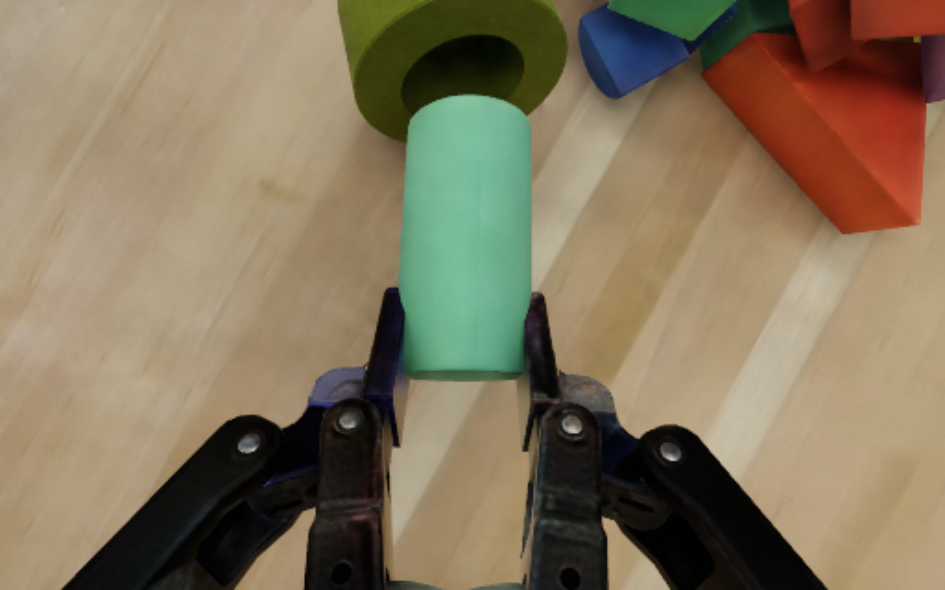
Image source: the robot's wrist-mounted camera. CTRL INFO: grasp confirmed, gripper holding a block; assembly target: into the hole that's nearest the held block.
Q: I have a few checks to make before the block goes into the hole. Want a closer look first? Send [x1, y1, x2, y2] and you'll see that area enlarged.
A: [180, 0, 760, 580]
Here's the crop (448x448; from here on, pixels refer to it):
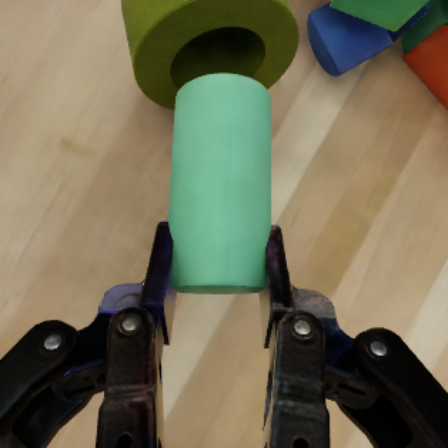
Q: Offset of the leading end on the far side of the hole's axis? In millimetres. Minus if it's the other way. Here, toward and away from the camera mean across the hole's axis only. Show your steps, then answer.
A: Leading end at (223, 100), hole at (218, 65)
Gap along the axis ≈ 18.7 mm
Pushed straight in, it lands at (212, 61)
Its miss has a component of 4.9 px toward the camera
Scale that way ≈ 1.65 px/mm
Offset = 4.9 / 1.65 = 3.0 mm
Final answer: -3.0
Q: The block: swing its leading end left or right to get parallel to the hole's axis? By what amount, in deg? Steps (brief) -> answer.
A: Leading end at (223, 100)
50 mm back along its center line: (219, 224)
If it were straight, that would be at (254, 220)
The difference has a component of 34.9 px left
At about 2.79 px/mm, that's 34.9 / 2.79 = 12.5 mm
Its back end leans asin(12.5 / 50) = 14° that way, so its leading end points right
Final answer: 14 degrees left
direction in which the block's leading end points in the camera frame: [0.02, -0.97, 0.24]
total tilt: 14 degrees
